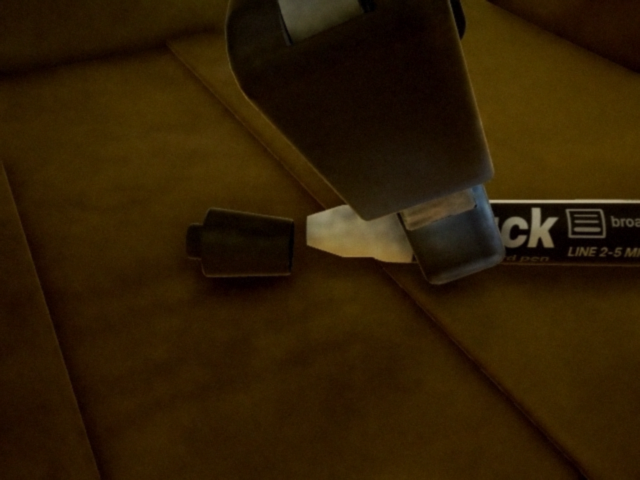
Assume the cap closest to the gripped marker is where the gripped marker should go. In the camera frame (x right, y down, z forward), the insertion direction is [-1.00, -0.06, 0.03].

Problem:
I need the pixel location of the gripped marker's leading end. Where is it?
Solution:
(307, 230)
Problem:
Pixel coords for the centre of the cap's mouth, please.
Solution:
(290, 247)
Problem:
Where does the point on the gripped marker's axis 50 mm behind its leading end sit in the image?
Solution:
(488, 231)
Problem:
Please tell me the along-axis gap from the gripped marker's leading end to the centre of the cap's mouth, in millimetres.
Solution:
4.2 mm
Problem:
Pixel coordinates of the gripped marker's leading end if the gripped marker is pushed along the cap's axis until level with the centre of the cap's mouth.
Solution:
(292, 229)
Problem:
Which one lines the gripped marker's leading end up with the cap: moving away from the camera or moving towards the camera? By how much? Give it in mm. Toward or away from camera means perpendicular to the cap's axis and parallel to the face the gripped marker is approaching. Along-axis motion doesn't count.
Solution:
Can't tell exactly from this view: probably between 11.0 mm towards and 3.0 mm away. I'd look again from closer, or from another side.
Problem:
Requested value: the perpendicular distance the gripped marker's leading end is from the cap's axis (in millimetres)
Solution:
5.7 mm
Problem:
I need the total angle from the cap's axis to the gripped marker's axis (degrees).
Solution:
3°
